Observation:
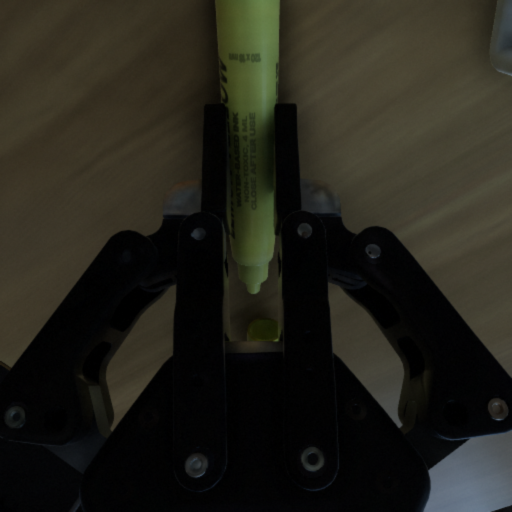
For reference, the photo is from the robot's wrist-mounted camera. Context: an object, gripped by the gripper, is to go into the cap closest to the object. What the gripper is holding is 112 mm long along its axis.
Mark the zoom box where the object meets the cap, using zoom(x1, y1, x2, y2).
zoom(160, 230, 300, 370)
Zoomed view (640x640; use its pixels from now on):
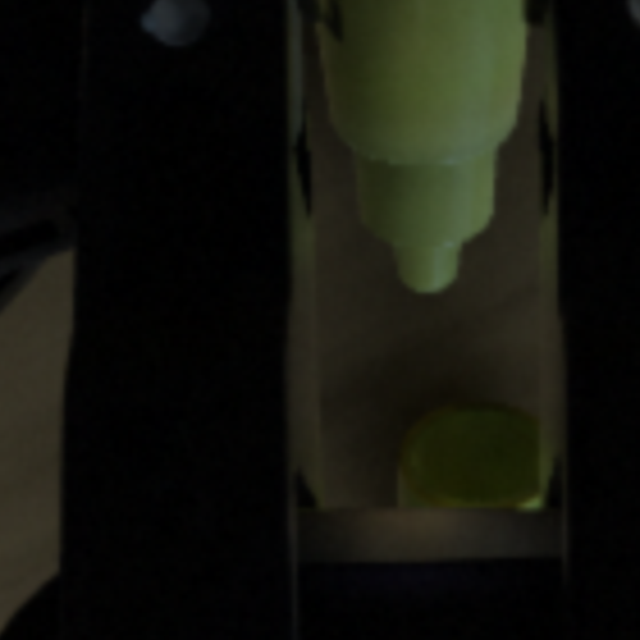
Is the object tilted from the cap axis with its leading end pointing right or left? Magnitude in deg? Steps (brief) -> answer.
Leading end at (427, 291)
20 mm back along its center line: (423, 106)
If it were straight, that would be at (421, 107)
The difference has a component of 2.2 px right
At about 11.72 px/mm, that's 2.2 / 11.72 = 0.2 mm
Its back end leans asin(0.2 / 20) = 1° that way, so its leading end points left
Final answer: 1° left
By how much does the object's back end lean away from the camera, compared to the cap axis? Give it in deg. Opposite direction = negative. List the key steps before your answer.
Leading end at (427, 291)
20 mm back along its center line: (423, 106)
If it were straight, that would be at (421, 107)
The difference has a component of 1.6 px farther from the camera
At about 6.45 px/mm, that's 1.6 / 6.45 = 0.2 mm
Its back end leans asin(0.2 / 20) = 1° that way, so its leading end points closer to the camera
Final answer: 1
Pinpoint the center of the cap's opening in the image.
(479, 454)
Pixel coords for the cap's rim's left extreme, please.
(413, 456)
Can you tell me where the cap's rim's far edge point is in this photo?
(478, 409)
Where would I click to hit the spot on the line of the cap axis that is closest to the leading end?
(477, 289)
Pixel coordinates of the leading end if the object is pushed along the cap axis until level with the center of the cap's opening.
(433, 456)
